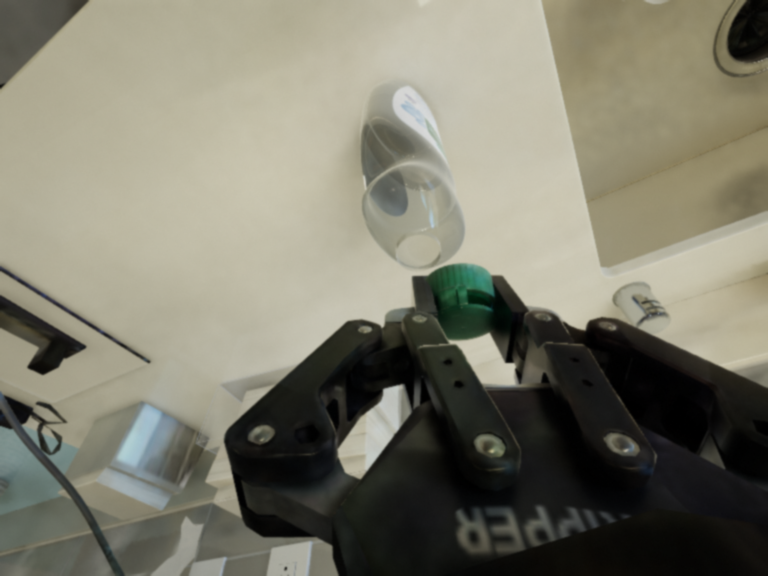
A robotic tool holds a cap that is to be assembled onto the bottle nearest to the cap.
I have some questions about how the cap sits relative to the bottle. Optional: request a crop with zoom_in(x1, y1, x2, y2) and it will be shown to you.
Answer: zoom_in(330, 140, 550, 360)
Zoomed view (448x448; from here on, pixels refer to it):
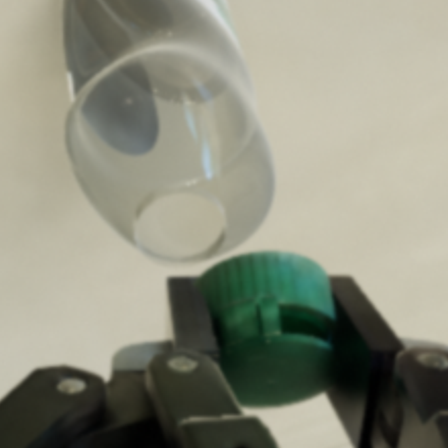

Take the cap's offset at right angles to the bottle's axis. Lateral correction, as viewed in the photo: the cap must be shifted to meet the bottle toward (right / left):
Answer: Left

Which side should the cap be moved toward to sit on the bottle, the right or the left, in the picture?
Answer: left

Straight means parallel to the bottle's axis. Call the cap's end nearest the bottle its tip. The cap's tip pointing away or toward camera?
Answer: toward

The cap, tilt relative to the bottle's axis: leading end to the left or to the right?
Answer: Right

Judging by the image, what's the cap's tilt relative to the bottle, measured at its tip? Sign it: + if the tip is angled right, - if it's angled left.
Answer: 3°

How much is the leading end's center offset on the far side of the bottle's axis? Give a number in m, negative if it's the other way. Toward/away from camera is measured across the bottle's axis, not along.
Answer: -0.0041

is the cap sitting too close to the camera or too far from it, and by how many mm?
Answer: too close to the camera, 4.1 mm
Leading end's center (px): (258, 292)
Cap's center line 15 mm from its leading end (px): (266, 353)
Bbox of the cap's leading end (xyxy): [189, 250, 329, 329]
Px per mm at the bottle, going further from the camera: 3.2
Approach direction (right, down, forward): [0.00, -0.67, 0.75]
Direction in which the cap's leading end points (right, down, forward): [-0.01, -0.83, 0.56]
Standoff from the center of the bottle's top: 0.0361 m
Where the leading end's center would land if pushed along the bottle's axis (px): (236, 197)
